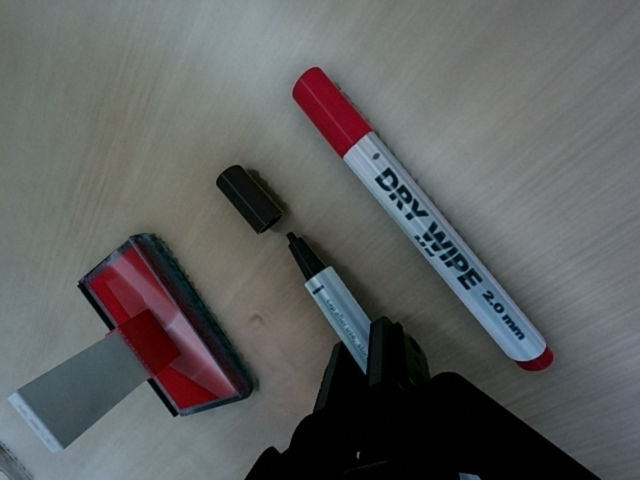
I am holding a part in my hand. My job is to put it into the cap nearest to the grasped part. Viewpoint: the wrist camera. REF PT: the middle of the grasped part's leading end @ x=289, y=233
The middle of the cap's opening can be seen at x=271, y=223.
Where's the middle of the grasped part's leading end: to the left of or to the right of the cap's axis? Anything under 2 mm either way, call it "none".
Right
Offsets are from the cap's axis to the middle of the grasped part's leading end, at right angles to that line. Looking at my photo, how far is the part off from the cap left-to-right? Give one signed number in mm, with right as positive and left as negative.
+3.4 mm
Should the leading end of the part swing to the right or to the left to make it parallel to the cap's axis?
Left
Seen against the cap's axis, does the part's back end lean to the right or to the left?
Left
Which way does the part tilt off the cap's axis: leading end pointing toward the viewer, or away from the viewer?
Away
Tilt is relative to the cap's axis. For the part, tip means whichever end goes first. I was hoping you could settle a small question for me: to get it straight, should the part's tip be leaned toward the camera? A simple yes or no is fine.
Yes
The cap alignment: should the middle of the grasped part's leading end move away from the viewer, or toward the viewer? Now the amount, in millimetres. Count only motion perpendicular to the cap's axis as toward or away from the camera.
Can't tell exactly from this view: somewhere between 6.0 mm toward and 8.0 mm away. A closer look or another angle would help.
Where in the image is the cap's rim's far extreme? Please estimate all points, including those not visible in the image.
x=272, y=225
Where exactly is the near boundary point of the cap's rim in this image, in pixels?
x=269, y=222
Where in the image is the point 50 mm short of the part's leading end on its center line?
x=349, y=320
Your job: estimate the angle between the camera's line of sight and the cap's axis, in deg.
82 degrees
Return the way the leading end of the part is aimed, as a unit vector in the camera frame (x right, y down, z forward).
[-0.57, -0.80, 0.18]
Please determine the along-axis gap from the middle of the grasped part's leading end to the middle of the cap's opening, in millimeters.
9.3 mm
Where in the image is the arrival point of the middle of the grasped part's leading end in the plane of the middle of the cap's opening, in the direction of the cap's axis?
x=276, y=219
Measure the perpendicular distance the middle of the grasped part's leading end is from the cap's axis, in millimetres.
3.4 mm
